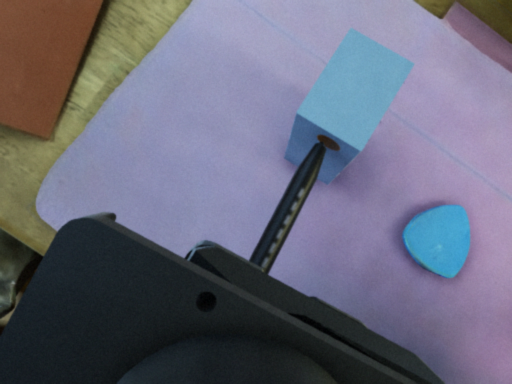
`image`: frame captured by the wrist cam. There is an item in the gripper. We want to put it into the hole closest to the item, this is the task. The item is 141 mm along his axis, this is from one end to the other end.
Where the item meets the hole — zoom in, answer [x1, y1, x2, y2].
[260, 120, 380, 240]
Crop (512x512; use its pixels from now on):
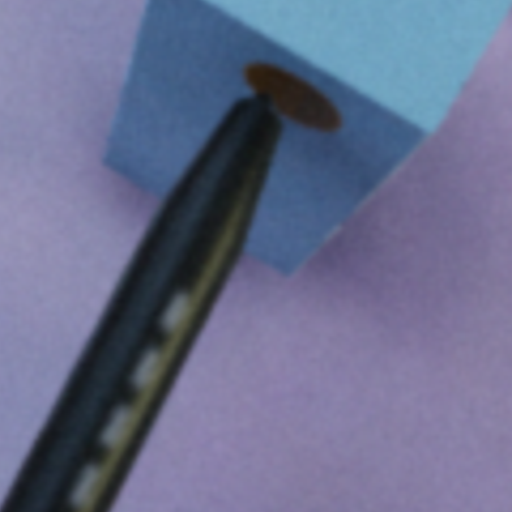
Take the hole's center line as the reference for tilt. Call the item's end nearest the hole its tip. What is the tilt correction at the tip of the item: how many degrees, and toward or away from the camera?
3° away from the camera
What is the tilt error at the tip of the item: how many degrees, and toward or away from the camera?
3° toward the camera
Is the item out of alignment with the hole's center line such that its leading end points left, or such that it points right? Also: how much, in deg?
Left, 5°
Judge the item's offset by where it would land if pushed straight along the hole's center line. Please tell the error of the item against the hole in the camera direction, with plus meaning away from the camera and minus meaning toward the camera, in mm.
-2 mm
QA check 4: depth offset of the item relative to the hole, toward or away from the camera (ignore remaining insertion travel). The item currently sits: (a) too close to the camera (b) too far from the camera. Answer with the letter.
a
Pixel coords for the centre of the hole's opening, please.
(291, 97)
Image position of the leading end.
(270, 91)
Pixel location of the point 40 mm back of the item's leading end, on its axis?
(99, 420)
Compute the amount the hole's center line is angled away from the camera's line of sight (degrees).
71°
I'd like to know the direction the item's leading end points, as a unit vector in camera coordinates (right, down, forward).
[0.46, -0.88, 0.09]
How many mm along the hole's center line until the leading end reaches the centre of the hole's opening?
1 mm
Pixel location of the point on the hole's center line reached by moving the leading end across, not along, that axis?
(285, 108)
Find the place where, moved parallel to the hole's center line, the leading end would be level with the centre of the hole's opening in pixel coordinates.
(277, 80)
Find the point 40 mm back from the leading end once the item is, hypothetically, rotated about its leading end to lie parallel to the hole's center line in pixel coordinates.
(74, 404)
